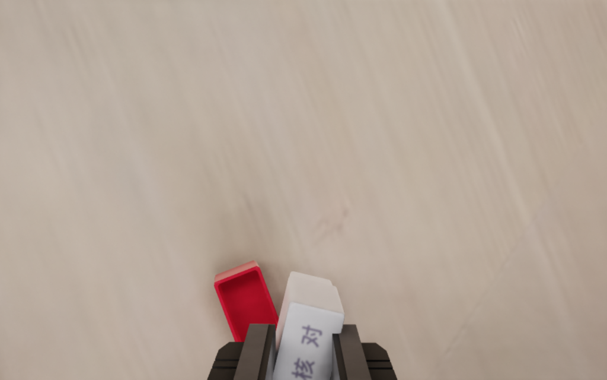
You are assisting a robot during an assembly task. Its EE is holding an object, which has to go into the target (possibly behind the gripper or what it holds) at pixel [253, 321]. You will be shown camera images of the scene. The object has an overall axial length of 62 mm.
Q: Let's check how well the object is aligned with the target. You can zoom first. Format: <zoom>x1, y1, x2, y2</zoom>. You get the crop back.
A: <zoom>180, 140, 420, 380</zoom>
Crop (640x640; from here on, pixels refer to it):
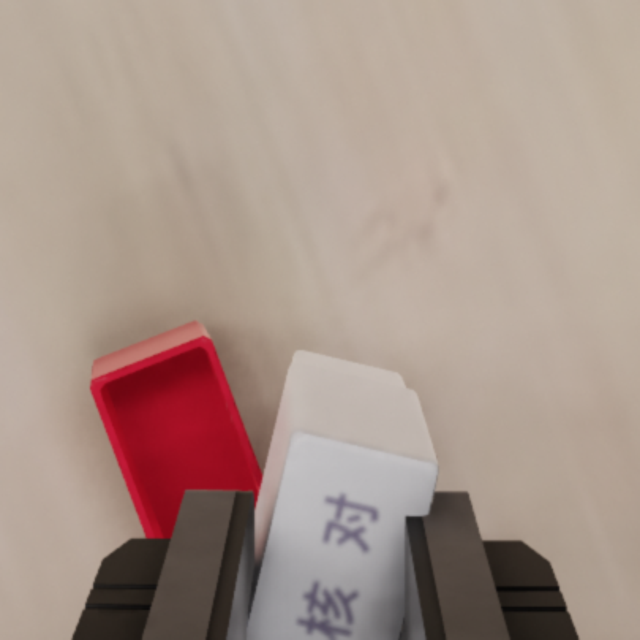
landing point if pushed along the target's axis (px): [315, 480]
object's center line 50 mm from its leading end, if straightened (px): [384, 588]

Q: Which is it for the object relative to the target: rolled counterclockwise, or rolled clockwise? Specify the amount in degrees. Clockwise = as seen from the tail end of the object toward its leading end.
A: clockwise, 34°

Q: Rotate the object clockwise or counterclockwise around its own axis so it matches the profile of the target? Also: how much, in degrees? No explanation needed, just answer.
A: counterclockwise, 34°
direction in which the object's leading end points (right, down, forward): [-0.01, 0.03, 1.00]

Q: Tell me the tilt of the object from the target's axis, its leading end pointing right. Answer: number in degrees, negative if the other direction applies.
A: +7
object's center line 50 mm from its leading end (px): [323, 587]
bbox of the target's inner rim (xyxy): [96, 342, 295, 628]

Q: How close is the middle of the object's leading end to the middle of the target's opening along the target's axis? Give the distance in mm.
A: Unclear from nearly end-on: probably 0 to 13 mm. A side view would help.
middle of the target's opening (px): [196, 485]

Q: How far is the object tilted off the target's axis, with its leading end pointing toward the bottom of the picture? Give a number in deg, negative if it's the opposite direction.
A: 0
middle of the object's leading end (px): [319, 486]
